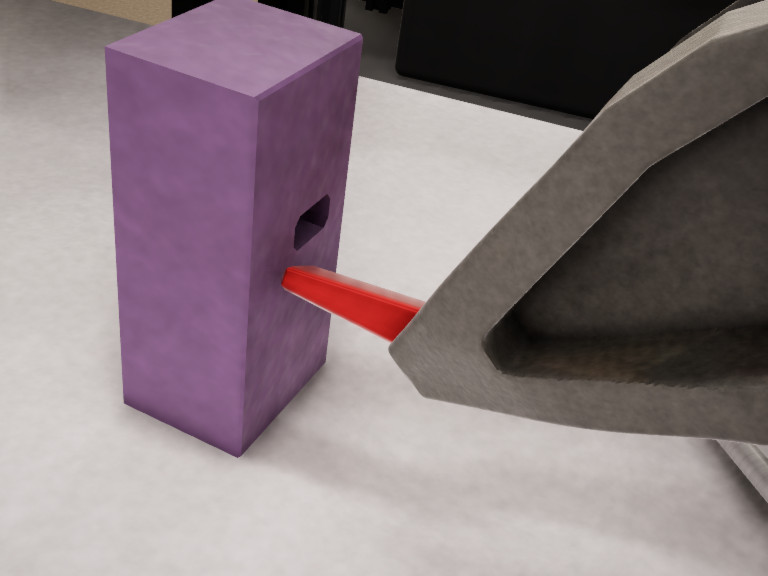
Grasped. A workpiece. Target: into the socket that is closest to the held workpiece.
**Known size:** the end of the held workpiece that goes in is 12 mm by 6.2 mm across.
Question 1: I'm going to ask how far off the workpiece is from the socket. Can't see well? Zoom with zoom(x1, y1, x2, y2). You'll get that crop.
zoom(170, 70, 480, 380)
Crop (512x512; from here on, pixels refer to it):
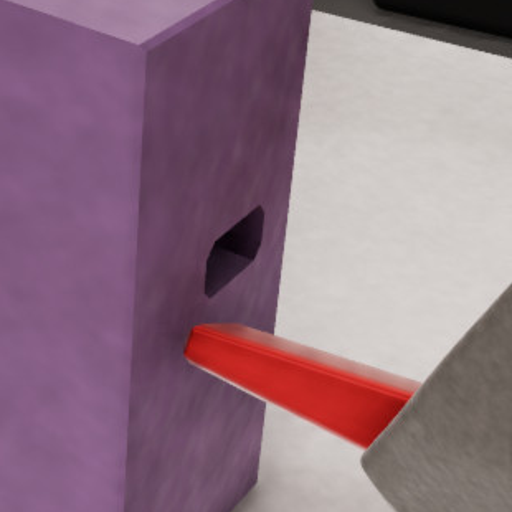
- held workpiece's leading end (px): [203, 338]
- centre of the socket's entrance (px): [234, 251]
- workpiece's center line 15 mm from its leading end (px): [318, 386]
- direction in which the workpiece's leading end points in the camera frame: [-0.88, -0.36, 0.30]
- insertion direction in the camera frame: [-0.89, -0.35, 0.29]
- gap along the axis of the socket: 3.1 mm
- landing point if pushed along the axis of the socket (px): [180, 329]

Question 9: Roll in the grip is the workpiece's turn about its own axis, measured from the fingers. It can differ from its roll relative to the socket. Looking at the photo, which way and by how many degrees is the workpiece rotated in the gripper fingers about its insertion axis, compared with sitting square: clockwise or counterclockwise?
clockwise, 22°

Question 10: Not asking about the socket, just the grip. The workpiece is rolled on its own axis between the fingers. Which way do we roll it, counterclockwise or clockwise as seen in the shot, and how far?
Counterclockwise, 22°

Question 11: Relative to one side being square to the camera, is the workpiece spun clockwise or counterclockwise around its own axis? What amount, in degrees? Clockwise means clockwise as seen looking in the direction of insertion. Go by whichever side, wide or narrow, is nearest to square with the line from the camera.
10° counterclockwise

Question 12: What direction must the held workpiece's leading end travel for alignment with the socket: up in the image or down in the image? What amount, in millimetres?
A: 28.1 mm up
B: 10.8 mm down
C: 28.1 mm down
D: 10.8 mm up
D

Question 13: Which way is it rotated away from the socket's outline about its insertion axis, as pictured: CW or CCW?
CW

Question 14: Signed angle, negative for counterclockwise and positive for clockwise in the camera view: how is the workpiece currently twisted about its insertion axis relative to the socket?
29°

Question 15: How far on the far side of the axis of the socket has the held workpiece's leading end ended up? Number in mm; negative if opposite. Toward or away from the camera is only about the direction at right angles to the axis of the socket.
-6.7

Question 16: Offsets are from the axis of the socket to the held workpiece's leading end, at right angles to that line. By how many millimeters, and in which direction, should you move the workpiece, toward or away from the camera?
6.7 mm away from the camera

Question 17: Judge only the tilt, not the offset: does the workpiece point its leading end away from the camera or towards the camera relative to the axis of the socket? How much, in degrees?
1° away
